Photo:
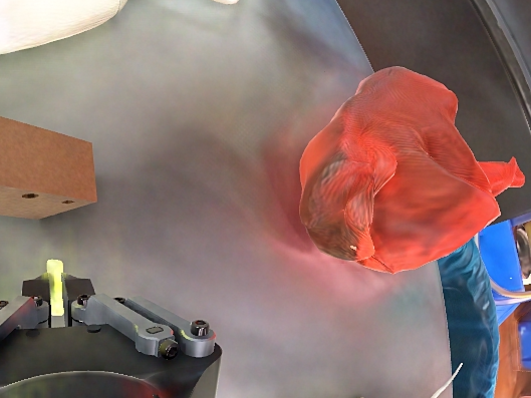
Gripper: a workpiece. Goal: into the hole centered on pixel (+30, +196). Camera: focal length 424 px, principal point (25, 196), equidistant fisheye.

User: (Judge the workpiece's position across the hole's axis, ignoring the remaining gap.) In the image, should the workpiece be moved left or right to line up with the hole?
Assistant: Left
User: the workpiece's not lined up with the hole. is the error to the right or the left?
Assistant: to the right
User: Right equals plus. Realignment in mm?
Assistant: -11 mm
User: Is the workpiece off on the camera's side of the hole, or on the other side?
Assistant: the other side
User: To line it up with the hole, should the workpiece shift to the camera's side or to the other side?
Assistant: the camera's side
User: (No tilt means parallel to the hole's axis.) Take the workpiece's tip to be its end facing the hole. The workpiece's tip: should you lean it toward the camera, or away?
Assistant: away
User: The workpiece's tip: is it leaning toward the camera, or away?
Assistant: toward
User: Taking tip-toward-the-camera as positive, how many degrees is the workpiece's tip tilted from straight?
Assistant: 11.6 degrees
